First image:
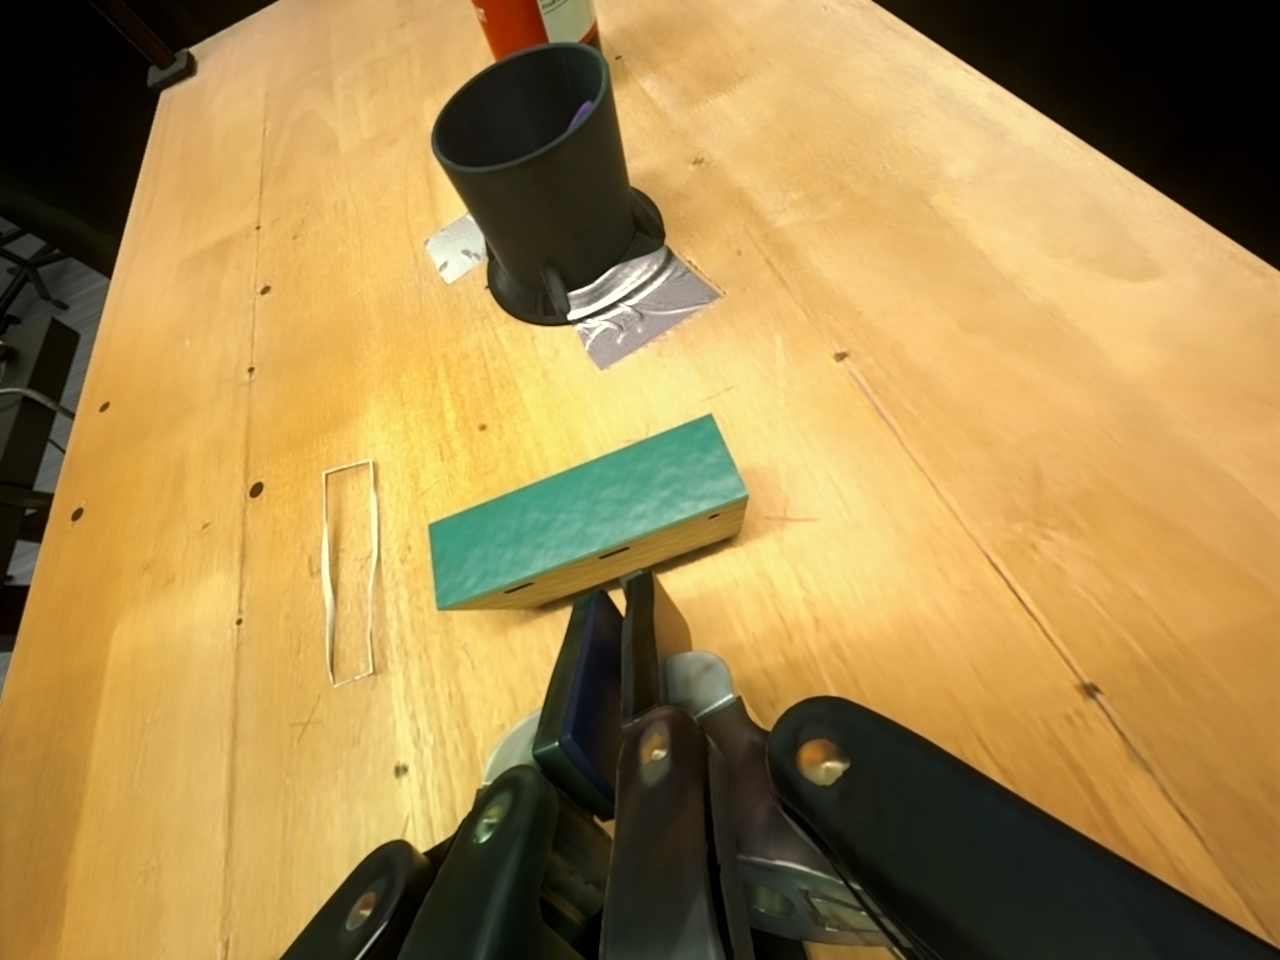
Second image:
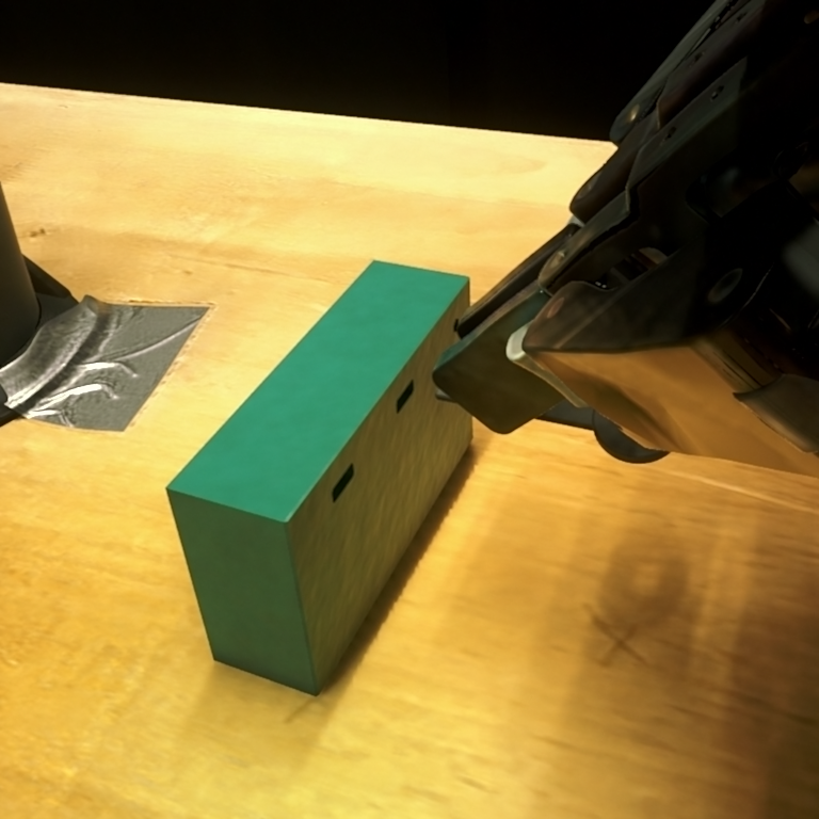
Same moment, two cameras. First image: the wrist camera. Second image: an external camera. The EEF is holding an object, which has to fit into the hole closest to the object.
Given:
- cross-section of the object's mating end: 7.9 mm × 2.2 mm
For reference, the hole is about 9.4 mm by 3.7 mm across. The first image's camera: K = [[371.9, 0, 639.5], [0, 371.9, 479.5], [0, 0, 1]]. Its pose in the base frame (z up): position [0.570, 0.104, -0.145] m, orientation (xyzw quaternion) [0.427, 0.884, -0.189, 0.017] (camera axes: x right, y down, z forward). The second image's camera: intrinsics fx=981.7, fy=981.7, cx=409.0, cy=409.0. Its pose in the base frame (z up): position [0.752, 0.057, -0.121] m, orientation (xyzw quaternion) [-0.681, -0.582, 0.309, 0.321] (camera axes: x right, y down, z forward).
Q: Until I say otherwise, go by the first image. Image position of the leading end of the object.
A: (630, 571)

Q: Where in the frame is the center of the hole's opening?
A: (614, 553)

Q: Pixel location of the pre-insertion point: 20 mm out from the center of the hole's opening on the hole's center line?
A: (634, 624)

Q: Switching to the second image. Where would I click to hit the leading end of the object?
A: (440, 382)

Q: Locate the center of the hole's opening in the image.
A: (405, 396)

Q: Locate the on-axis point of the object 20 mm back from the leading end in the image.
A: (527, 400)

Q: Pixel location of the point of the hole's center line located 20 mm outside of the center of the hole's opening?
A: (490, 415)

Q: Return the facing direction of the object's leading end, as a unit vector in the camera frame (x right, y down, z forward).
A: [-0.91, -0.20, 0.37]

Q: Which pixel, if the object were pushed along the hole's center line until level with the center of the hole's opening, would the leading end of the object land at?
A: (411, 376)

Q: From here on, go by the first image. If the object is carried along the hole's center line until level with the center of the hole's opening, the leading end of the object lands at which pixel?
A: (623, 547)

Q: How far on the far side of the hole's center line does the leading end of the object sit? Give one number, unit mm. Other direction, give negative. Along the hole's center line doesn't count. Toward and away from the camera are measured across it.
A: -3.7

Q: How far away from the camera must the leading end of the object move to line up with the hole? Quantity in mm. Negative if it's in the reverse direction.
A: +3.7

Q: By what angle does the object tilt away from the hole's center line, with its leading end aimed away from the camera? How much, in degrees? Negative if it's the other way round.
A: +1

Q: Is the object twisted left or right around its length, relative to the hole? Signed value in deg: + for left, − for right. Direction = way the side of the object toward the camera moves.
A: +22

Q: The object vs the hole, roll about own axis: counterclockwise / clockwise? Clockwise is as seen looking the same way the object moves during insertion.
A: counterclockwise

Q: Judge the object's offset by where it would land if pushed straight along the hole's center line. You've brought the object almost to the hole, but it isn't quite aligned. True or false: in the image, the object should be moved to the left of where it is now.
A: True

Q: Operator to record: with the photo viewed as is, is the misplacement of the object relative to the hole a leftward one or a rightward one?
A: Rightward
